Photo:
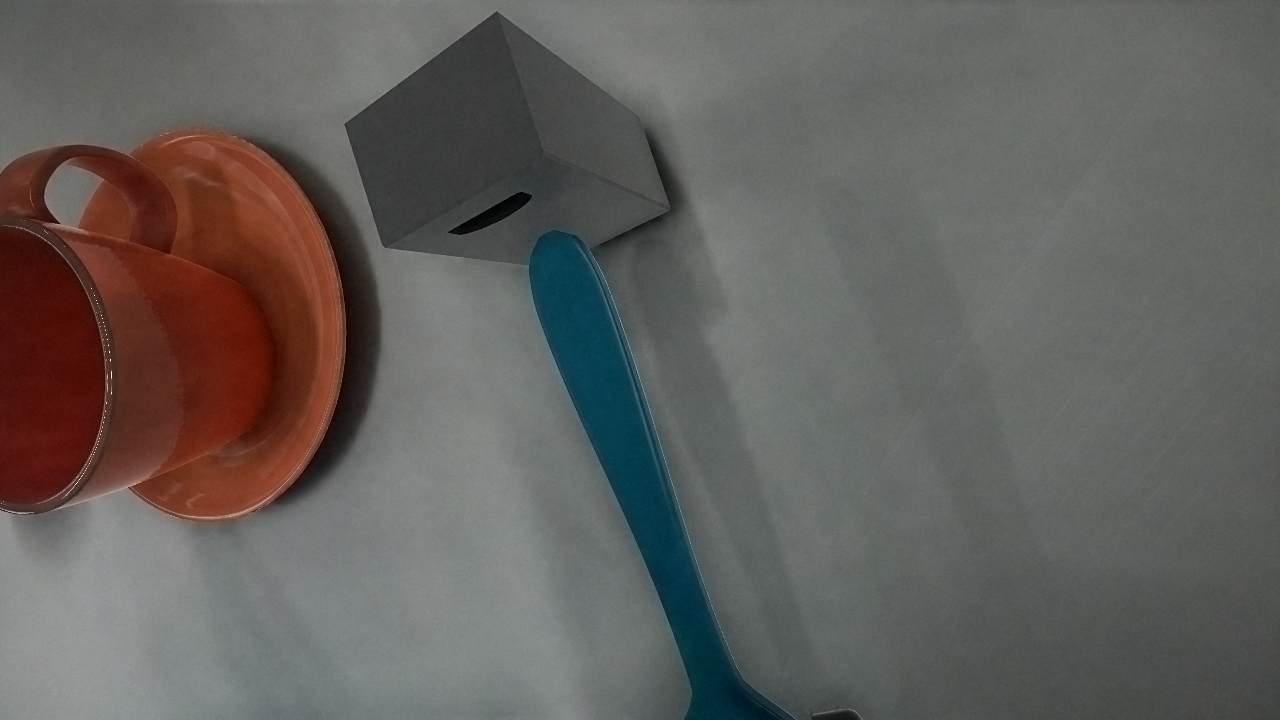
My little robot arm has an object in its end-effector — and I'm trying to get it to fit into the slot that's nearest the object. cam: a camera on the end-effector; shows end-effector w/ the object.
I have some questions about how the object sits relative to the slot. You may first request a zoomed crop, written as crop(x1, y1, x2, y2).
crop(330, 130, 700, 500)
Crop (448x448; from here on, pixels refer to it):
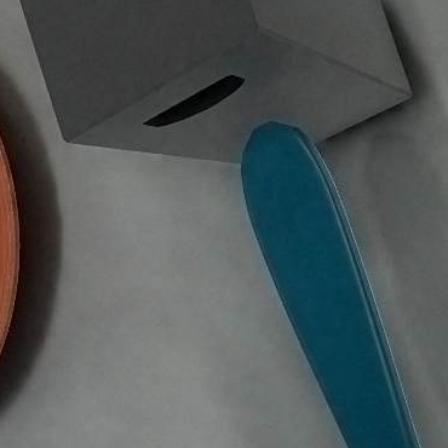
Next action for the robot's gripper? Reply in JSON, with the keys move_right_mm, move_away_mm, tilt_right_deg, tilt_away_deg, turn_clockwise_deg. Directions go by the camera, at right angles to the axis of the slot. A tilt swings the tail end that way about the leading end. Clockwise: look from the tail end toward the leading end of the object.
{"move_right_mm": -7.0, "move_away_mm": -3.1, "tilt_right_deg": -3, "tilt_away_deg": -1, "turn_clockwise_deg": 0}
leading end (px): (265, 126)
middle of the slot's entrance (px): (198, 103)
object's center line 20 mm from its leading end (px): (322, 270)
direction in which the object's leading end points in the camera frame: [-0.37, -0.93, 0.04]
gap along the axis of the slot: 4 mm
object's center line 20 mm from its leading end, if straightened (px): (313, 273)
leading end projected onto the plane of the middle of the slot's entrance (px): (255, 96)
